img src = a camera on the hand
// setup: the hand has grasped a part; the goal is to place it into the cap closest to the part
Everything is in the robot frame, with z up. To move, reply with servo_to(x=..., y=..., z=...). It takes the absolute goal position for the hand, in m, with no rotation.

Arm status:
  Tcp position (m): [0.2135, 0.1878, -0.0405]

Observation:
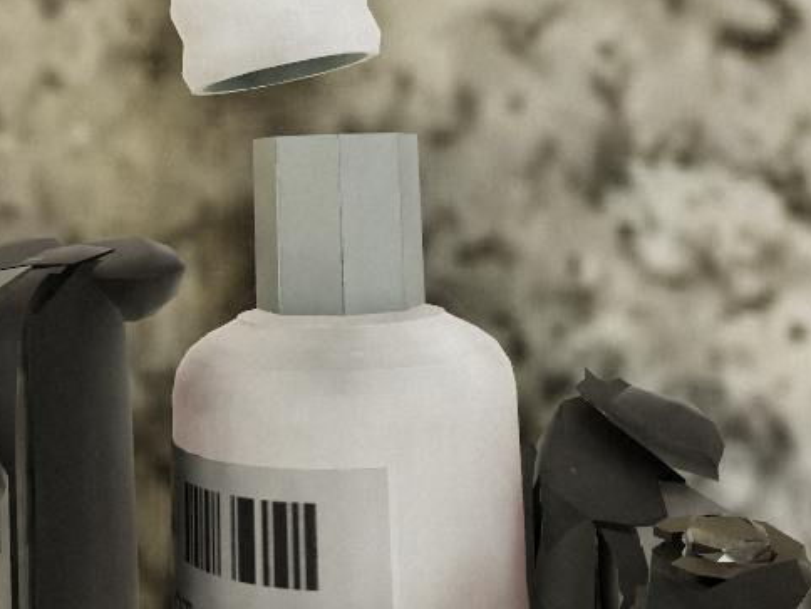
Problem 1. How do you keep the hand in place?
servo_to(x=0.2135, y=0.1878, z=-0.0405)
